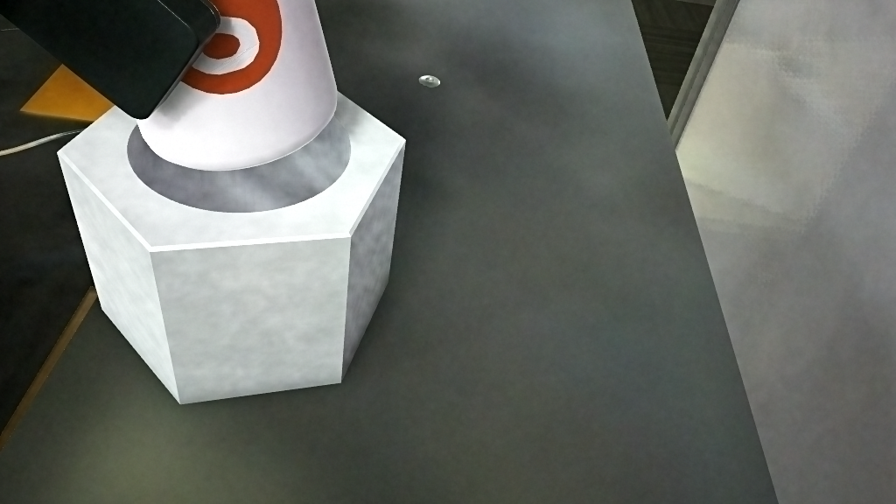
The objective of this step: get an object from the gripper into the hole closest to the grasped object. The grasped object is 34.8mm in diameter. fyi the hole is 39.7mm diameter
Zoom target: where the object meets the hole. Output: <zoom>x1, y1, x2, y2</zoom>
<zoom>70, 0, 440, 370</zoom>
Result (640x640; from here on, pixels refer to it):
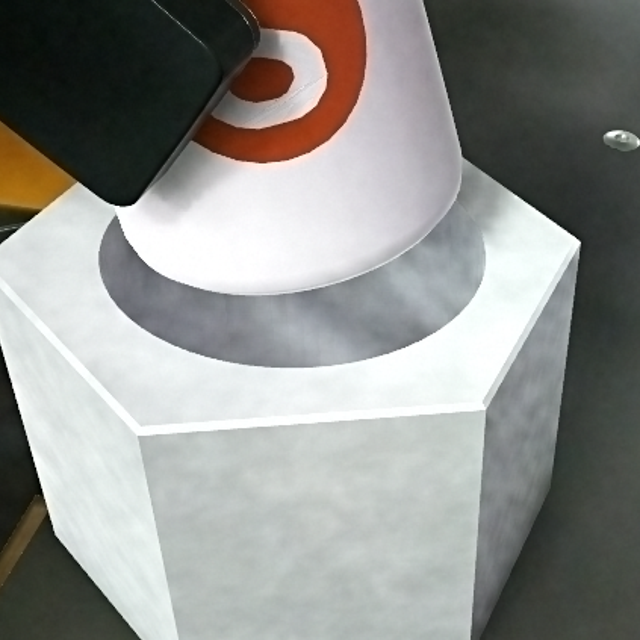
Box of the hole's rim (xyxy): [98, 150, 485, 367]
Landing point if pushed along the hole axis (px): (305, 244)
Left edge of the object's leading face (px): (140, 239)
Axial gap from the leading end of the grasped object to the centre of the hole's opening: 4.4 mm
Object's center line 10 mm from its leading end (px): (277, 123)

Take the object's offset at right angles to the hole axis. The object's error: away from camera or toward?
Away from the camera.

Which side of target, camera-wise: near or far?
Far.
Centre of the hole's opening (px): (299, 247)
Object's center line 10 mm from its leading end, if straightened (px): (298, 124)

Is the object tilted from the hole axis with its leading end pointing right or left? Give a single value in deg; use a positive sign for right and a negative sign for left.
11.4

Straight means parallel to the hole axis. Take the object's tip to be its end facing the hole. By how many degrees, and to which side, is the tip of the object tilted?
11.4° to the right

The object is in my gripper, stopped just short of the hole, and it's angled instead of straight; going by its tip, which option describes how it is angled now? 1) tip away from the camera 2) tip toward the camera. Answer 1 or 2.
2

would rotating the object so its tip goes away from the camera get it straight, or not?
yes
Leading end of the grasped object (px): (303, 209)
